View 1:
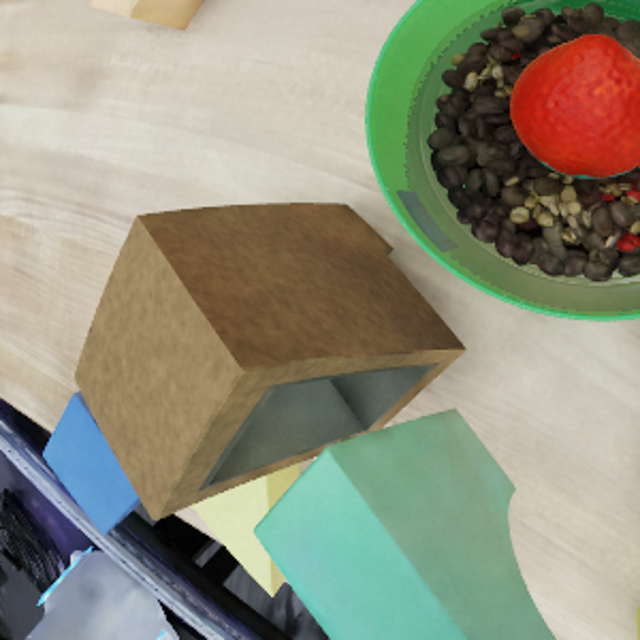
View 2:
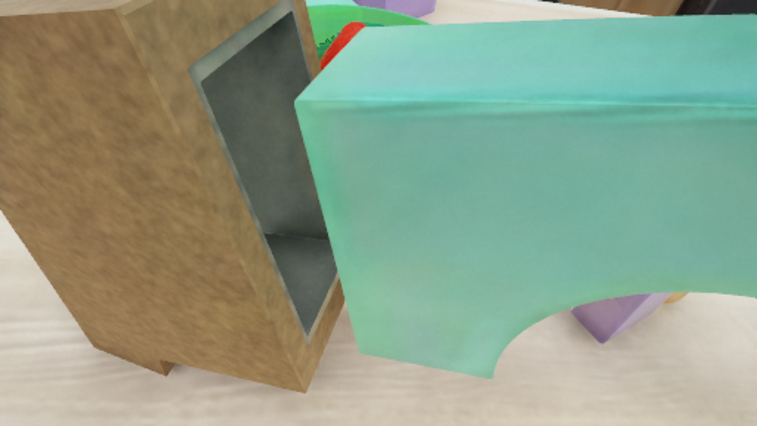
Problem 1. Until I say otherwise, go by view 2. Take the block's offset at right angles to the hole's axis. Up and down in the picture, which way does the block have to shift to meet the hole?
Up
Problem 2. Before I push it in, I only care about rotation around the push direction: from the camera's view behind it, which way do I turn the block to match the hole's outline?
Counterclockwise
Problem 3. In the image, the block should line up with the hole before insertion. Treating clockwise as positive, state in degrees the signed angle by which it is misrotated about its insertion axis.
+2°
